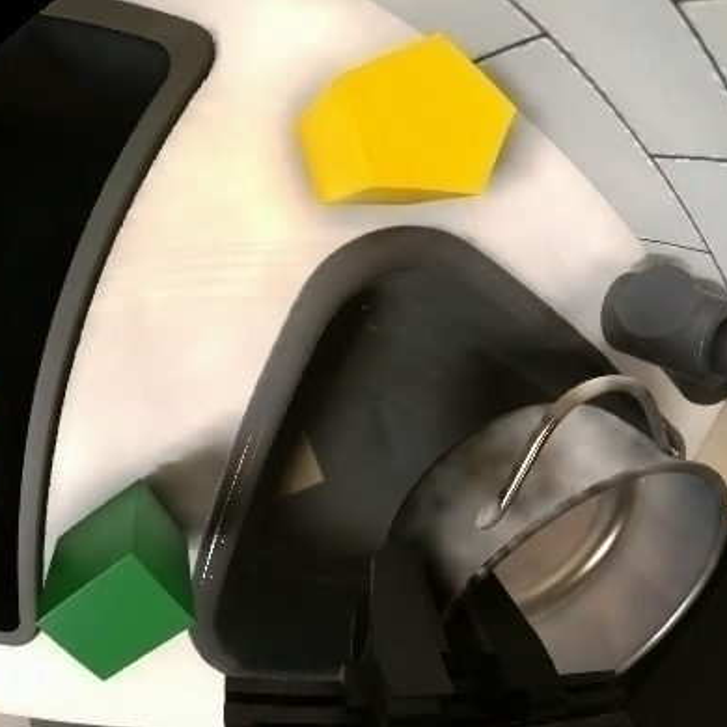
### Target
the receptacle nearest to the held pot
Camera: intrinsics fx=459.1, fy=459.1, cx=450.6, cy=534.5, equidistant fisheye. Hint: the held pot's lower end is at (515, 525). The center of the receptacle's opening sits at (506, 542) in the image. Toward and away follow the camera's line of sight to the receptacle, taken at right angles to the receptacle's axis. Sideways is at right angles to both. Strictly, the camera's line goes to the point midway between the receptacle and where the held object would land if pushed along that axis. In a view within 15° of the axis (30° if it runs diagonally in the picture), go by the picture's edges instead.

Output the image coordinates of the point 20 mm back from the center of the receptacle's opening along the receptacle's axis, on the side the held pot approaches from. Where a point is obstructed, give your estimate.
(534, 569)
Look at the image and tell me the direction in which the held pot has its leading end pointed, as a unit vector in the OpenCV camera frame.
[-0.39, -0.62, 0.68]
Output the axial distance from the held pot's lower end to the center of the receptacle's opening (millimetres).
12.8 mm
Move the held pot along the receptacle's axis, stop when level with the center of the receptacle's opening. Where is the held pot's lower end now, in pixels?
(497, 509)
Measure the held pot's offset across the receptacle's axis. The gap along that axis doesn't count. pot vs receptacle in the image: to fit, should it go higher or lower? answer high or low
low
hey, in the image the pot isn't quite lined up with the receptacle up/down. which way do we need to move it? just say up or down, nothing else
down
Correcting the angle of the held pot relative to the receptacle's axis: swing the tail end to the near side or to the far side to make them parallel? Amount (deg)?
far side, 1 degree
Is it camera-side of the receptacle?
Yes.
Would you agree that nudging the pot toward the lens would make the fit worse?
Yes
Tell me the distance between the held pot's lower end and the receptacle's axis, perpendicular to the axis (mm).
20.8 mm
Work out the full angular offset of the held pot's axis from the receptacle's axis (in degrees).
8 degrees
